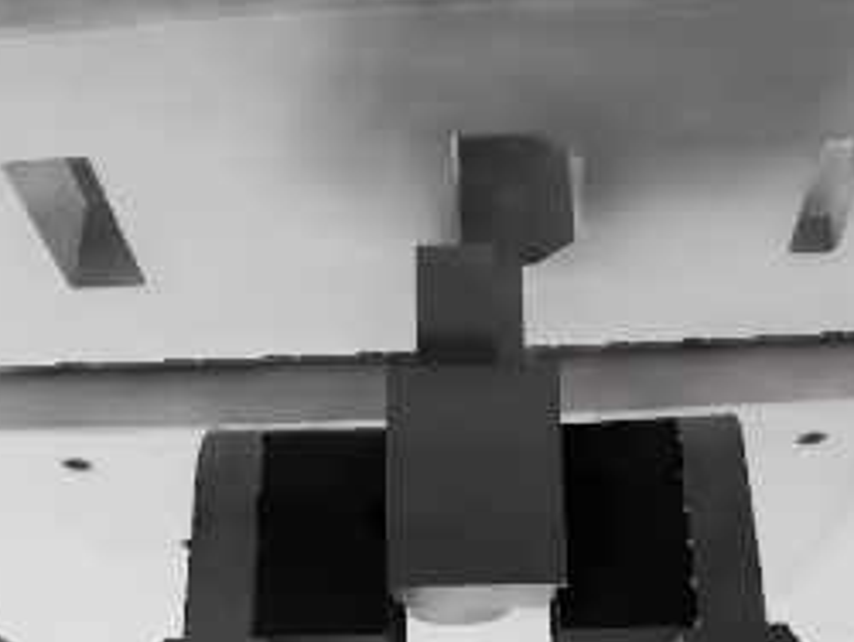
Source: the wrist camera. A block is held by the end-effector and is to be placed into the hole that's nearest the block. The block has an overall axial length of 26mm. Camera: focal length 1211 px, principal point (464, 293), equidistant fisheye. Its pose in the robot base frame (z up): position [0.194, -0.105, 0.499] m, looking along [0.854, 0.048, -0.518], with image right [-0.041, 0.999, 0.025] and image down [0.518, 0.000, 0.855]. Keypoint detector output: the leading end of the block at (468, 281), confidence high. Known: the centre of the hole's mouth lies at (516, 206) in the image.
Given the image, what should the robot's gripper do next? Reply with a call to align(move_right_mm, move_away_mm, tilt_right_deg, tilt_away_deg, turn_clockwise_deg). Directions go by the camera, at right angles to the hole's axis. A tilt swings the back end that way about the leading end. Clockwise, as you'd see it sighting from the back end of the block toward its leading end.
align(4.2, -3.0, 1, -12, 0)

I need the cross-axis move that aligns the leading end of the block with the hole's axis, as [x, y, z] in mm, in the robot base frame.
[-3.4, 3.9, 0.0]

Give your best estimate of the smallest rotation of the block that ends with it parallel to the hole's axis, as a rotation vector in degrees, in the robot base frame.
[0, -12, 0]

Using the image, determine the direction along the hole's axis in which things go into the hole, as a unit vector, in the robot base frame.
[0.00, 0.00, -1.00]

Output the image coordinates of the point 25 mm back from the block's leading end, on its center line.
(475, 588)

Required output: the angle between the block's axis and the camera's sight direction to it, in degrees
70°

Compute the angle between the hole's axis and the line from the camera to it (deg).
55°

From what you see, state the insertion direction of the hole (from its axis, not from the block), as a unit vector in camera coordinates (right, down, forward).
[-0.03, -0.86, 0.52]

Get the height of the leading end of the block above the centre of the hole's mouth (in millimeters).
5.2 mm

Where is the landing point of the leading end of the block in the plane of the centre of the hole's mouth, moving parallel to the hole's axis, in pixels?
(467, 229)

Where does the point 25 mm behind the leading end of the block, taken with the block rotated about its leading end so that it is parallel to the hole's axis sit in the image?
(477, 574)
